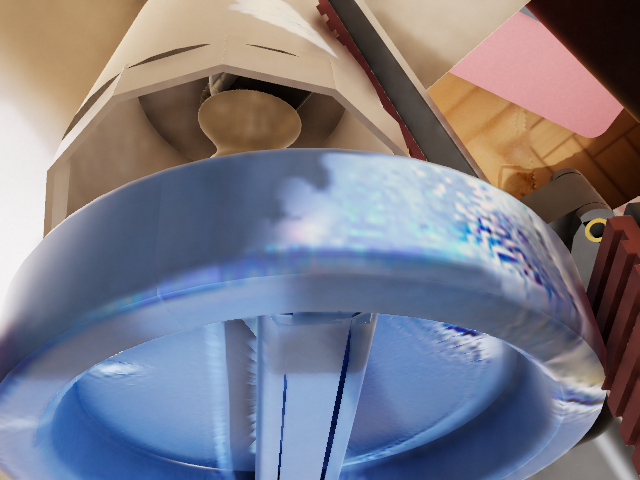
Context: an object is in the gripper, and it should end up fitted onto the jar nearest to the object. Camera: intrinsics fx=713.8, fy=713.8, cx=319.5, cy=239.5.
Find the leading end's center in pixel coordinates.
(298,342)

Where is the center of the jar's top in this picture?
(237,249)

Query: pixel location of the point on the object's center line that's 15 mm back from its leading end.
(304,432)

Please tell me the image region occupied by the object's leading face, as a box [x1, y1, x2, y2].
[4, 143, 573, 451]

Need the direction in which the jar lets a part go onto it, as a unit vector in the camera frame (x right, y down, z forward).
[-0.06, -0.57, 0.82]

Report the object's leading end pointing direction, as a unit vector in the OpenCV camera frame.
[-0.08, -0.78, 0.62]

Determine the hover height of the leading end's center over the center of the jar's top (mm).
34.4 mm

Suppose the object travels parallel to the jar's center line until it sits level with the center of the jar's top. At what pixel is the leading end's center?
(291,223)

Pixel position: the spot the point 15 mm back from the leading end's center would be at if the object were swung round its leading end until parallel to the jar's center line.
(301,415)

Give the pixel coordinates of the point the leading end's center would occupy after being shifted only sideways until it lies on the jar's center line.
(231,372)

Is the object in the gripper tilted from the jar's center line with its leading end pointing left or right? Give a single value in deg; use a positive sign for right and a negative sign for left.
-1.8

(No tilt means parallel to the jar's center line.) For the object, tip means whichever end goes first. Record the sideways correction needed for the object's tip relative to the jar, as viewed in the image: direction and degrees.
Right, 1.8°

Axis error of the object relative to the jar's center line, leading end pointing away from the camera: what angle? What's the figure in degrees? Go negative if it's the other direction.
-16.6

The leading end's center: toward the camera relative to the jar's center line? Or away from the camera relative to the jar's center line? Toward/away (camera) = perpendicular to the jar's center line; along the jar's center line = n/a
Toward

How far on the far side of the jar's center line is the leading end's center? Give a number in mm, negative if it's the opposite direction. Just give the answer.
-6.4

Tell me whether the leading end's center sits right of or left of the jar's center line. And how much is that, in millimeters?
Right, 10.7 mm

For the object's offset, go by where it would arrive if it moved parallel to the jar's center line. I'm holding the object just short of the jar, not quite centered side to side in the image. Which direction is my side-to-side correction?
Leftward.

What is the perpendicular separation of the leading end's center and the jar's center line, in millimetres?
12.5 mm
